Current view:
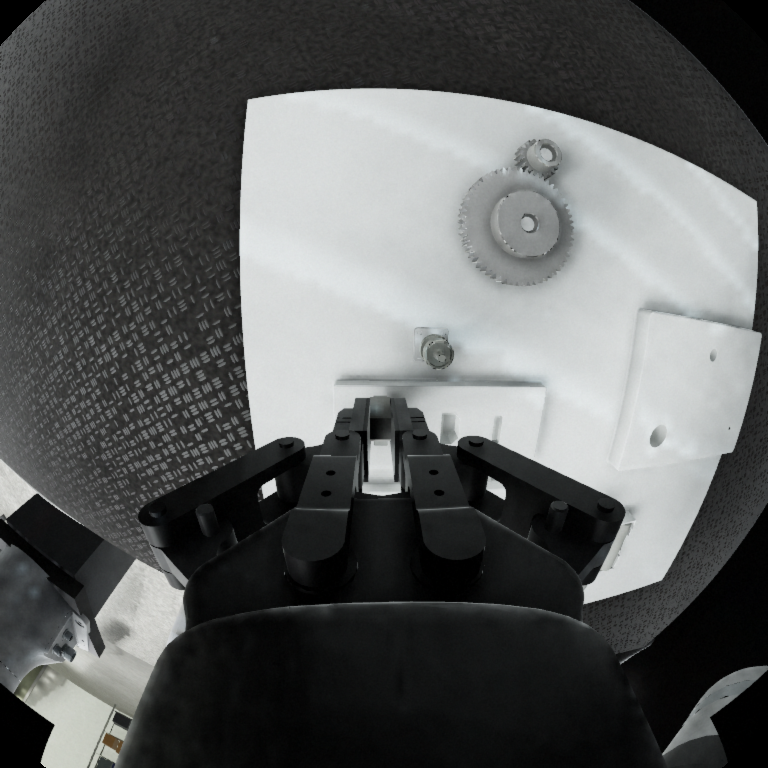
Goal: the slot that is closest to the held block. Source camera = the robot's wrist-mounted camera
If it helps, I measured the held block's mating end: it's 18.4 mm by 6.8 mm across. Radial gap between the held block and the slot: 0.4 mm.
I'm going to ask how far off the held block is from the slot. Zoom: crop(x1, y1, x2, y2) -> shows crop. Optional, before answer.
crop(310, 340, 440, 470)
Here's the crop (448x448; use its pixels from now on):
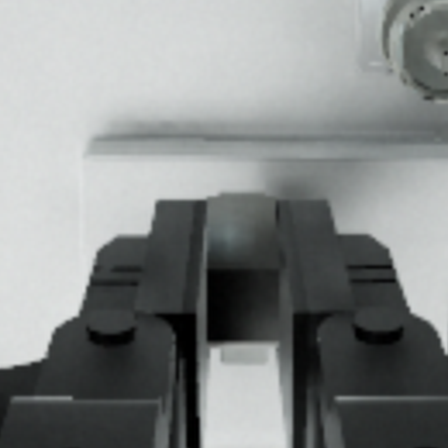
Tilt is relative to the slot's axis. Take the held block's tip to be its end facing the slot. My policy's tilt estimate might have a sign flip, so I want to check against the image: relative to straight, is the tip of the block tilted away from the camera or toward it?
The tip is tilted away from the camera.
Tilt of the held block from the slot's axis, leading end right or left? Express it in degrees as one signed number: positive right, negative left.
0
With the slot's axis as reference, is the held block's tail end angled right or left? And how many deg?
0°
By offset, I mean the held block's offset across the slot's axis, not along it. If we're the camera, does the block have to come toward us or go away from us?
away from us
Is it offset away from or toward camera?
Toward
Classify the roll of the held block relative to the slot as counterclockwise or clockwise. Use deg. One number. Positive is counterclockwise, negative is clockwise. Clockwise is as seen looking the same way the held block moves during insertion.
1
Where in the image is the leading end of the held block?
(242, 253)
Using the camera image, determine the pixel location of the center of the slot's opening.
(245, 308)
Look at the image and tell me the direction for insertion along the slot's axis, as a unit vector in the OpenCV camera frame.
[-0.01, -0.30, 0.95]
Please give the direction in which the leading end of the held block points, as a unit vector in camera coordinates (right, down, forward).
[-0.01, -0.18, 0.98]
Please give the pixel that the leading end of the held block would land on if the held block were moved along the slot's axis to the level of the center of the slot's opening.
(242, 234)
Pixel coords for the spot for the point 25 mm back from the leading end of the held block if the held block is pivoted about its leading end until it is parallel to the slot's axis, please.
(242, 328)
